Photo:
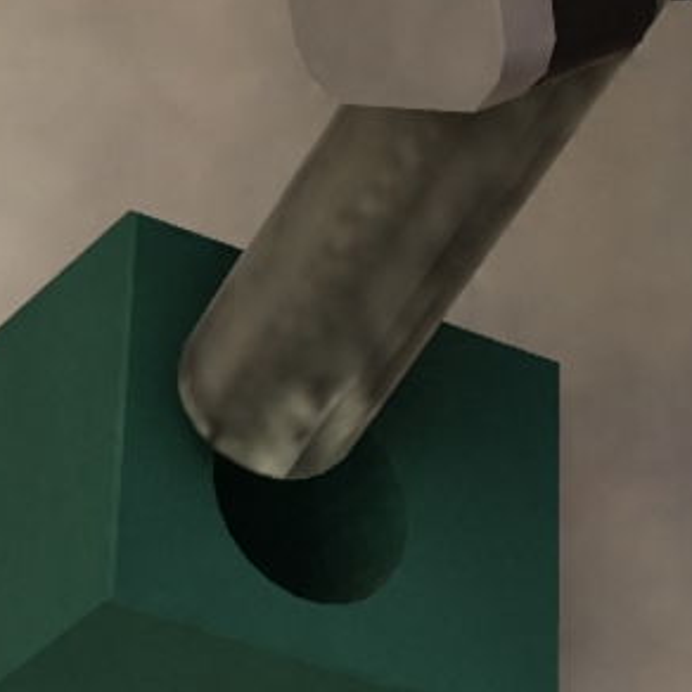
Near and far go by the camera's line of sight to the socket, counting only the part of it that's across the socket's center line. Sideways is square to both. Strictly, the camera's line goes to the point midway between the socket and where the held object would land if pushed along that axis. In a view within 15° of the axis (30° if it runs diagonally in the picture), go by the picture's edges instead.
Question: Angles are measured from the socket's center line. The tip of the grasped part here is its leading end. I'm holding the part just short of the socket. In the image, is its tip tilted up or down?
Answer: Down
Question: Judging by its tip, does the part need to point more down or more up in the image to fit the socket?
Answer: up
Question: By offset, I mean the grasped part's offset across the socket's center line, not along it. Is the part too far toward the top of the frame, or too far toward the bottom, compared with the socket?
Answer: Too far toward the top
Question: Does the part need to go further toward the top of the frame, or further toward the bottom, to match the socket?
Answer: Further toward the bottom
